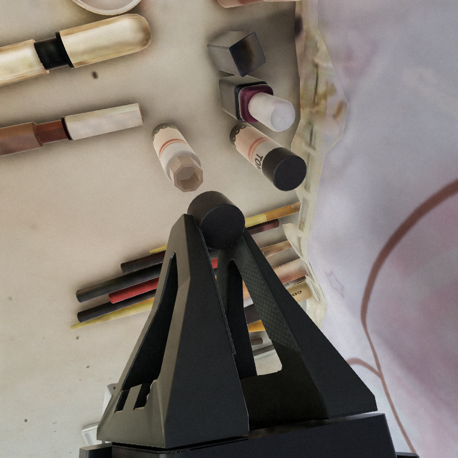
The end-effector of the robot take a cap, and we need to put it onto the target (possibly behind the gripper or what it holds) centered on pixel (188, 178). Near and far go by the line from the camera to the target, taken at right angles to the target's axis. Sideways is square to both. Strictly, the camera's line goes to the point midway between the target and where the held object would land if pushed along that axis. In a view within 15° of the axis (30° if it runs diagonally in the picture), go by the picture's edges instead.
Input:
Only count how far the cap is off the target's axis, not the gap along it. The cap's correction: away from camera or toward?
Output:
Toward the camera.
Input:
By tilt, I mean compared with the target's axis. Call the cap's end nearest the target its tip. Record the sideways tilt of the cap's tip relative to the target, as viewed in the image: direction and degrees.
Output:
Left, 5°
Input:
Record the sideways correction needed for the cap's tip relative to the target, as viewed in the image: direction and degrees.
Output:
Right, 5°
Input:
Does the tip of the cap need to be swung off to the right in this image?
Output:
Yes.
